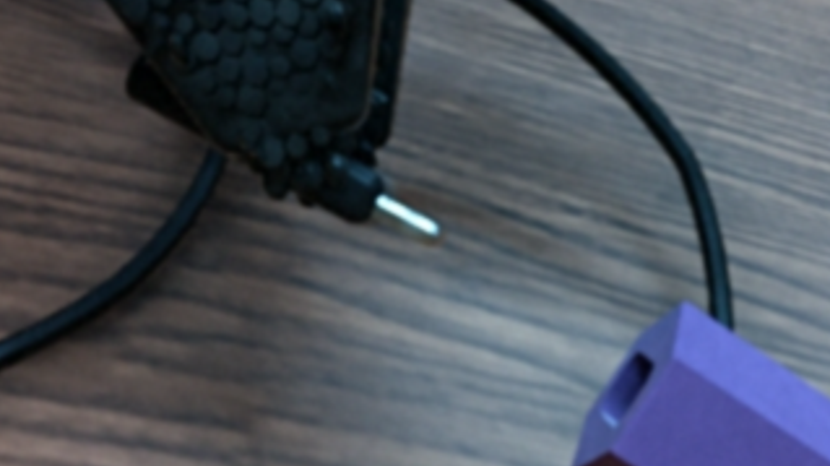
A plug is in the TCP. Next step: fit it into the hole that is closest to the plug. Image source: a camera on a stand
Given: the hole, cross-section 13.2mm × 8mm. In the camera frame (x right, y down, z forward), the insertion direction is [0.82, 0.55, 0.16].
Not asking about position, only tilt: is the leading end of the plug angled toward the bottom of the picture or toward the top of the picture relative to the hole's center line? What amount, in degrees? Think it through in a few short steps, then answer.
Leading end at (441, 241)
30 mm back along its center line: (189, 99)
If it were straight, that would be at (191, 76)
The difference has a component of 21.0 px toward the bottom of the picture
At about 9.75 px/mm, that's 21.0 / 9.75 = 2.2 mm
Its back end leans asin(2.2 / 30) = 4° that way, so its leading end points toward the top of the picture
Final answer: 4° up

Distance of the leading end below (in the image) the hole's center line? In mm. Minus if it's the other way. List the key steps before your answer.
Leading end at (441, 241), hole at (626, 387)
Gap along the axis ≈ 25.3 mm
Pushed straight in, it lands at (637, 370)
Its miss has a component of 20.4 px toward the top of the picture
Scale that way ≈ 9.21 px/mm
Offset = 20.4 / 9.21 = 2.2 mm
Final answer: -2.2

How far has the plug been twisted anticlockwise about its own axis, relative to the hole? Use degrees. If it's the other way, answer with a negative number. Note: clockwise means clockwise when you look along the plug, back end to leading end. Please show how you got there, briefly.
Across its leading end, its midline runs from (435, 251) to (447, 231)
Matched to the hole, that would run from (435, 251) to (447, 231)
So it's rolled about 0°
Final answer: 0

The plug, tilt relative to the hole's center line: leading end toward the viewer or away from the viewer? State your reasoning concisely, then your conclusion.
If it were straight, the plug would be seen about 89° from end-on
It's seen about 96° from end-on
Its back end leans 96 - 89 = 7° away from the viewer, so its leading end points toward the viewer
Final answer: toward
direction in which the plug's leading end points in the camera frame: [0.87, 0.49, 0.04]
